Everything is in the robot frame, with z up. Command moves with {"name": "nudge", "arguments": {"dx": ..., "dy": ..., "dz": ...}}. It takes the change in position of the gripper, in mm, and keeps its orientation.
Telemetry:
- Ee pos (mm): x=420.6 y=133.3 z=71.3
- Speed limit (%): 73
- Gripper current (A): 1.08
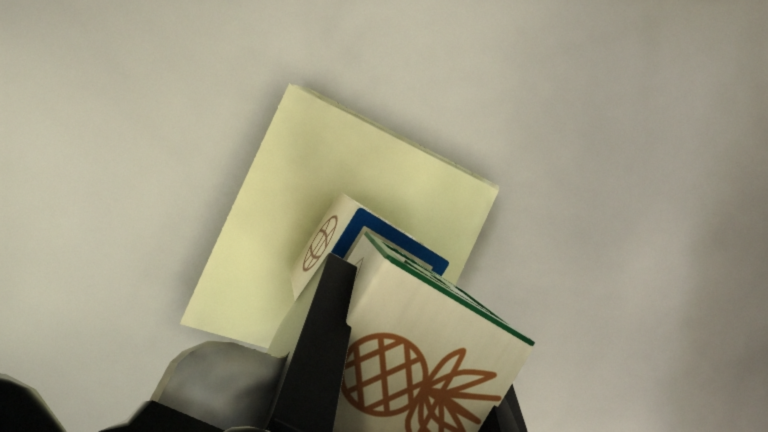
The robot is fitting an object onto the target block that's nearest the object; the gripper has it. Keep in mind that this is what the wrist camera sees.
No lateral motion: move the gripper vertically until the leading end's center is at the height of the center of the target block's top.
{"name": "nudge", "arguments": {"dx": 0.0, "dy": 0.0, "dz": -10.8}}
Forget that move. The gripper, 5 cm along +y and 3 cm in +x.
{"name": "nudge", "arguments": {"dx": 30.0, "dy": 50.0, "dz": 0.0}}
